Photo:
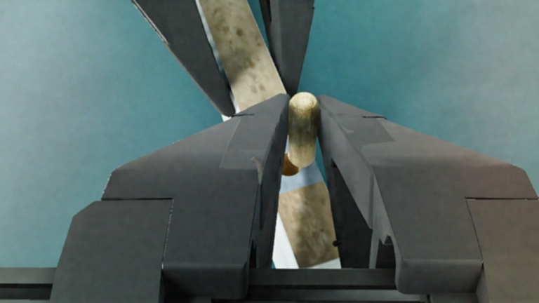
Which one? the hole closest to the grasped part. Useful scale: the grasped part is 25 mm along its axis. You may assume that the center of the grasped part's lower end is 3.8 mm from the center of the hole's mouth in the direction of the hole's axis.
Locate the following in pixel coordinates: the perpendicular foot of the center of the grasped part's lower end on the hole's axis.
[288, 158]
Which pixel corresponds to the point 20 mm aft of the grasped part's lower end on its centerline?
[303, 113]
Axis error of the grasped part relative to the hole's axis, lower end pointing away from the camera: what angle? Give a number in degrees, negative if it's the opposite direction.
-8.2
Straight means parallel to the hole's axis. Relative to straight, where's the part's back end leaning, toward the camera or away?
It's leaning away from the camera.
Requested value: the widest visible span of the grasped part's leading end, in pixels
27 px
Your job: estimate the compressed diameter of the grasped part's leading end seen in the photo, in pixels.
21 px
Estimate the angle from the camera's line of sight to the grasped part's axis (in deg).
37.9 degrees
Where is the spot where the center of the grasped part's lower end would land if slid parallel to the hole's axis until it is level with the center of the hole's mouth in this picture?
[301, 165]
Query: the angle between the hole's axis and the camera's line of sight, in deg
29.2 degrees
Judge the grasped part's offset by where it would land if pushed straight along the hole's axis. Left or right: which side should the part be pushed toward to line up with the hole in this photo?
left
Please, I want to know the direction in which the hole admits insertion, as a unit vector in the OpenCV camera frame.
[0.02, 0.51, 0.86]
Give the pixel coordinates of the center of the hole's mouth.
[288, 164]
